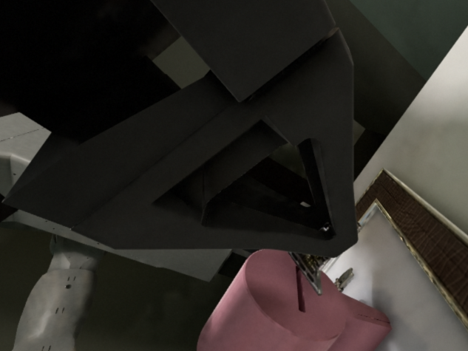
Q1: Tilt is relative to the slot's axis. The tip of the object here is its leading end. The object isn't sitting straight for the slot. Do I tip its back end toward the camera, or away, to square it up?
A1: Toward

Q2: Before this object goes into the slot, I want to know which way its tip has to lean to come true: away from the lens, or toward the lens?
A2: Away from the lens

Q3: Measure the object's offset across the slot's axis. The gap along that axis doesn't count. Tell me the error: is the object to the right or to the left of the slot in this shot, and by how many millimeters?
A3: To the left, 3.8 millimeters

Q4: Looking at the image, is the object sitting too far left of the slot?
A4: Yes

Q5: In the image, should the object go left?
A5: No

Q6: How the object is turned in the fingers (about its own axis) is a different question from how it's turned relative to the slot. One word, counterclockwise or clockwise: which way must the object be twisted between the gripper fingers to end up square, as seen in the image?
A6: clockwise

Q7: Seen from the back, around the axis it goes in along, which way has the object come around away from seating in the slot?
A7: Counterclockwise

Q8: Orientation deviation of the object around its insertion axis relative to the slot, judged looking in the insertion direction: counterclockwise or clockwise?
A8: counterclockwise

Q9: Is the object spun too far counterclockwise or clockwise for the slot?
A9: Counterclockwise

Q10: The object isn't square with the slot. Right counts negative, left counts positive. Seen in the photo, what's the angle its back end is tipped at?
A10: -5°

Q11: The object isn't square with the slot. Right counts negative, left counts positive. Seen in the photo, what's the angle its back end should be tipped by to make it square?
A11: 5°

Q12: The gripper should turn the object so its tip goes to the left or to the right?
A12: So the tip goes to the right.
